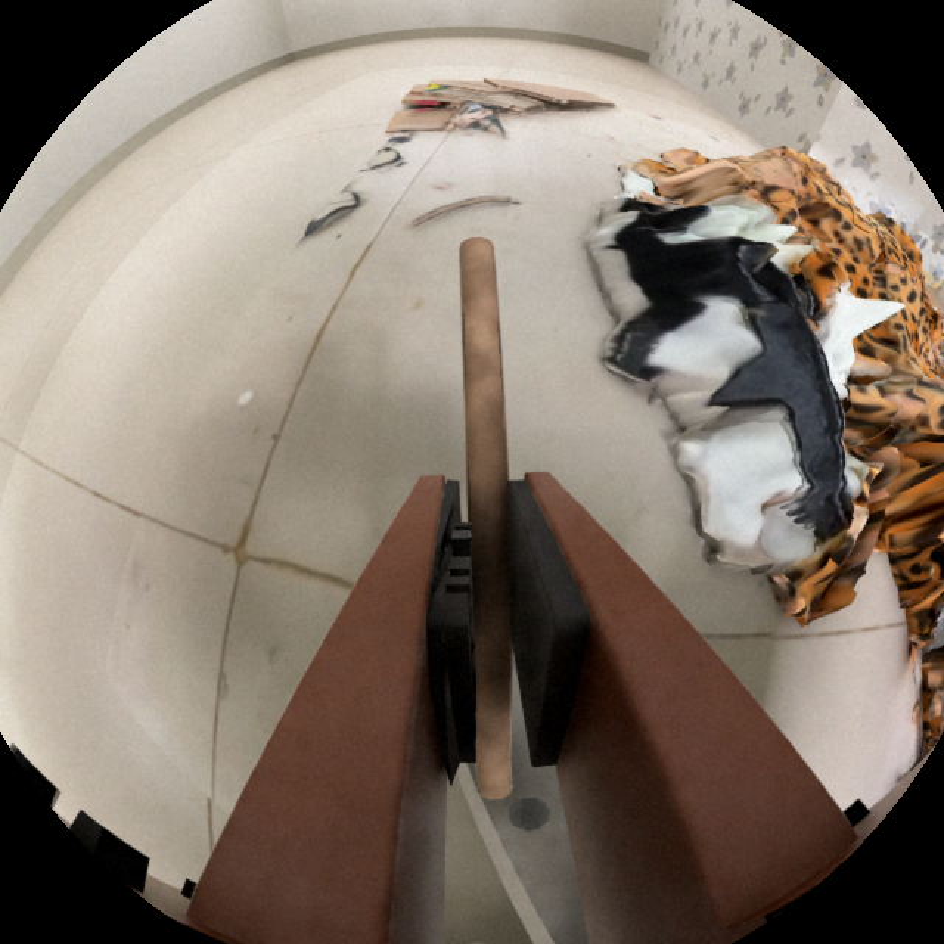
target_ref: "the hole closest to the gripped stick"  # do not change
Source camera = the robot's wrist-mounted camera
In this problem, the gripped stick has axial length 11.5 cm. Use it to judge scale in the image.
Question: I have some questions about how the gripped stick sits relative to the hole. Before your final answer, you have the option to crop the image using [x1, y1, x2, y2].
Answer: [420, 640, 640, 860]
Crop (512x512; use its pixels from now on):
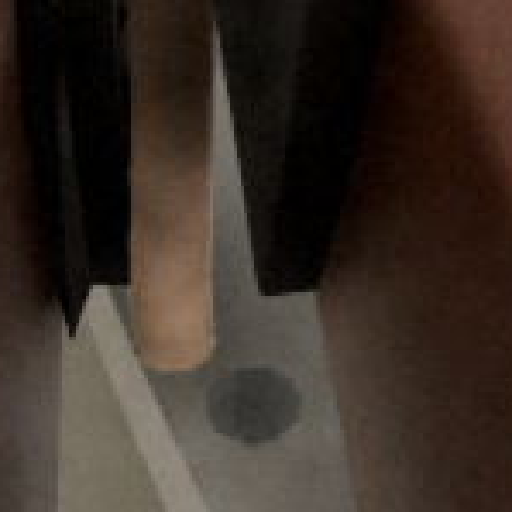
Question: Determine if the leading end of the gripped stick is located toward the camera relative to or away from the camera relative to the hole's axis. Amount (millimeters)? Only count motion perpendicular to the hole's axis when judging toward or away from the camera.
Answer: away, 3 mm
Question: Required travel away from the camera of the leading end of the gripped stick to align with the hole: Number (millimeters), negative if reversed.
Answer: -3
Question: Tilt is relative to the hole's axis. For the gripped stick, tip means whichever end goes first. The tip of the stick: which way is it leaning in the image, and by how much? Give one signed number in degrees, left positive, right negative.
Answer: -3°
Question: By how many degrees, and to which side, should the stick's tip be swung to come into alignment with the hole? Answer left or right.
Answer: 3 degrees, left
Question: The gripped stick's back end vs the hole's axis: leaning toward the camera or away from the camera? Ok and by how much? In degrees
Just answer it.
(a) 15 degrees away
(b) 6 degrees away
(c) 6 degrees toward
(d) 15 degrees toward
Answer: a
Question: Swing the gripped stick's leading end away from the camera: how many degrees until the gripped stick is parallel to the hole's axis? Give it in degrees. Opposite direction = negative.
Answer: 15
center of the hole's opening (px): (254, 404)
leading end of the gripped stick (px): (174, 347)
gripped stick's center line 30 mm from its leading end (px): (168, 80)
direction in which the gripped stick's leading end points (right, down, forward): [0.04, 0.99, -0.09]
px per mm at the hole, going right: 10.7
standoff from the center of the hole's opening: 6 mm
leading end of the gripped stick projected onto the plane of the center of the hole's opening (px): (174, 376)
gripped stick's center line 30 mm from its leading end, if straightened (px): (176, 140)
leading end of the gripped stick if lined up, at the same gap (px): (258, 376)
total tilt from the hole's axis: 15 degrees
